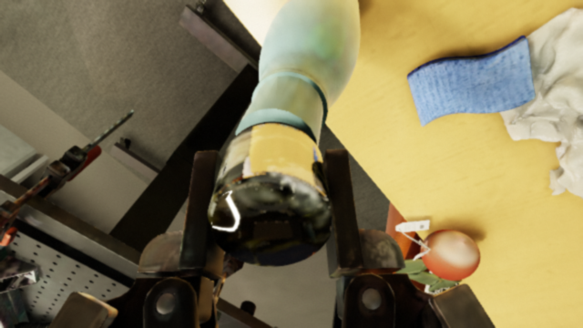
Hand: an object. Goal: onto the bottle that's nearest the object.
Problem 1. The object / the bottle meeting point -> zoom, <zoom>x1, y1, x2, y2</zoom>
<zoom>180, 80, 380, 280</zoom>
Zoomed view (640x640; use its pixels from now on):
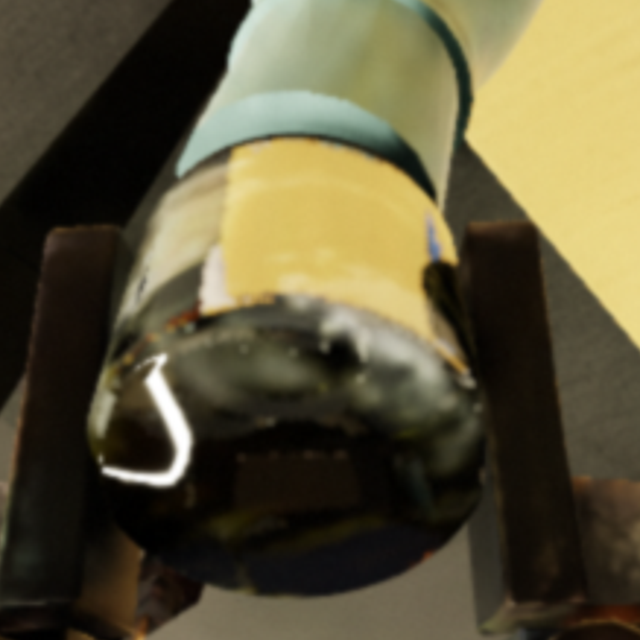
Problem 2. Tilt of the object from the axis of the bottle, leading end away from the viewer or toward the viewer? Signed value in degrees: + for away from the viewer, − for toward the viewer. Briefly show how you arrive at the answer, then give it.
If it were straight, the object would be seen about 40° from end-on
It's seen about 34° from end-on
Its tail end leans 40 - 34 = 6° toward the viewer, so its leading end points away from the viewer
=> 6
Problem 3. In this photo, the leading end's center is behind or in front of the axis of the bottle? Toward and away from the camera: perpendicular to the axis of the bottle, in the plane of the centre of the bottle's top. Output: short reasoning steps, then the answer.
Leading end at (298, 269), bottle at (305, 213)
Gap along the axis ≈ 3.8 mm
Pushed straight on, it lands at (304, 250)
Its miss has a component of 35.2 px away from the viewer
Scale that way ≈ 6.58 px/mm
Offset = 35.2 / 6.58 = 5.3 mm
=> behind
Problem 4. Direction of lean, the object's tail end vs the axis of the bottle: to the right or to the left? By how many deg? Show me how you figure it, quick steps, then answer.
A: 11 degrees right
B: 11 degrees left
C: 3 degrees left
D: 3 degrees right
Leading end at (298, 269)
30 mm back along its center line: (296, 449)
If it were straight, that would be at (230, 458)
The difference has a component of 58.2 px to the right
At about 10.6 px/mm, that's 58.2 / 10.6 = 5.5 mm
Its tail end leans asin(5.5 / 30) = 11° that way, so its leading end points to the left
=> A
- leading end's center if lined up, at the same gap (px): (298, 231)
